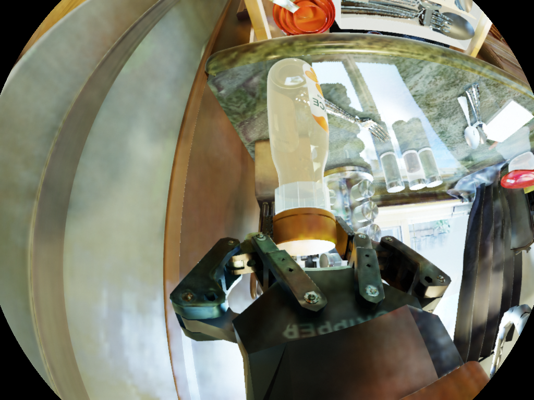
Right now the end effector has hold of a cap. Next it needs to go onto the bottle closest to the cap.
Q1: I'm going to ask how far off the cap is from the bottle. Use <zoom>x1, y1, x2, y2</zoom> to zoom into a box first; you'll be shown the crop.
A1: <zoom>230, 170, 350, 290</zoom>
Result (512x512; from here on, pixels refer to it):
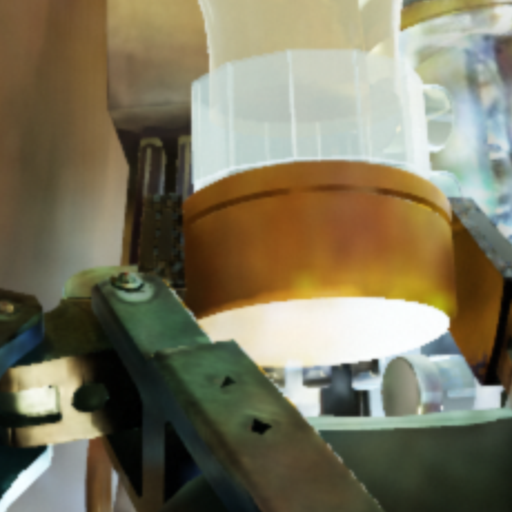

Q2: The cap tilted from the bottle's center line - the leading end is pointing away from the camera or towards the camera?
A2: Away

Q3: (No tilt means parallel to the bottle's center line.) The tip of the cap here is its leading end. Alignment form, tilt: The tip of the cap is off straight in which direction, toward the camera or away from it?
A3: The tip is off straight by 13° away from the camera.

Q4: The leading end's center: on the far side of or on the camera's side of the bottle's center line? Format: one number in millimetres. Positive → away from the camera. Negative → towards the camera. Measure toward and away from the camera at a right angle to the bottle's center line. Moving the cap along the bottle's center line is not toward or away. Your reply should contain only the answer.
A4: -2.5
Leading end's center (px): [311, 220]
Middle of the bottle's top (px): [310, 187]
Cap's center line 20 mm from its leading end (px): [316, 318]
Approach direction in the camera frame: [-0.01, -0.96, 0.29]
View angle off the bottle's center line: 78°
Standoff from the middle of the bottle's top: 7.1 mm
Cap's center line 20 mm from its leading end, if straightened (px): [316, 322]
